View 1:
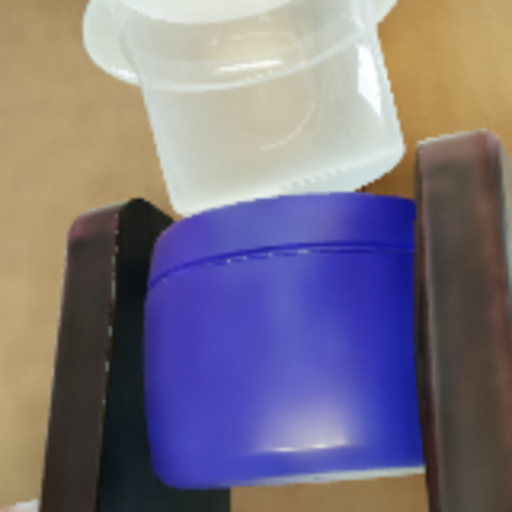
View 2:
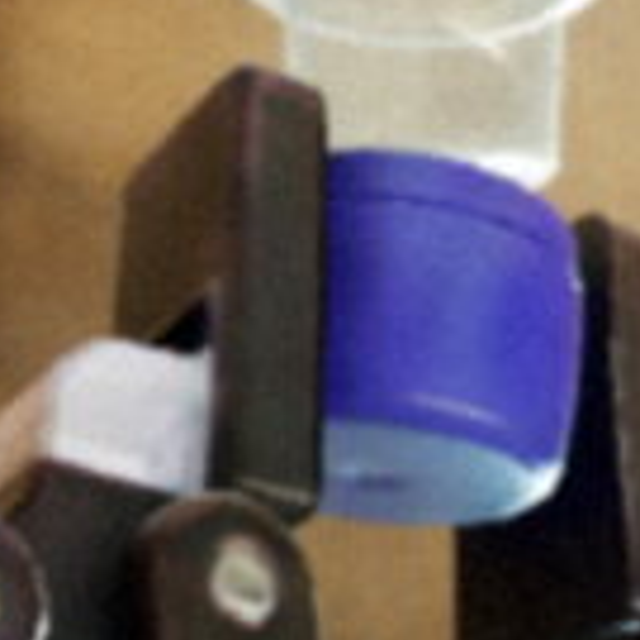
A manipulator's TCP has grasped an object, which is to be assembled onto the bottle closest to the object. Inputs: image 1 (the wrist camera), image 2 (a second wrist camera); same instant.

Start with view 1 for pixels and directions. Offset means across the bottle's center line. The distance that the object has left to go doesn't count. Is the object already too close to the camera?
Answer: No
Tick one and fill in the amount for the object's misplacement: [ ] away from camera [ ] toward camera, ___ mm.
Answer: Away from camera, 1.7 mm
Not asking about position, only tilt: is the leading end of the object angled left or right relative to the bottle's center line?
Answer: Right
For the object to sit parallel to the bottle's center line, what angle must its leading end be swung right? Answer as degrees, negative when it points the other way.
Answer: -10
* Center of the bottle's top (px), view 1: (289, 179)
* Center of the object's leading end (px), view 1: (304, 235)
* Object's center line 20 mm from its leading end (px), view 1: (319, 456)
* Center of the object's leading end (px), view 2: (404, 228)
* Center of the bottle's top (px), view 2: (421, 164)
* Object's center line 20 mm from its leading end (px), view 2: (374, 454)
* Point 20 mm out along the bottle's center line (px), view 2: (418, 399)
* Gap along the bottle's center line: 5.2 mm
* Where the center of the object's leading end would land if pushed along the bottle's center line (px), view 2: (405, 168)
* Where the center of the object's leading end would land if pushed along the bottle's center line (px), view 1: (291, 184)
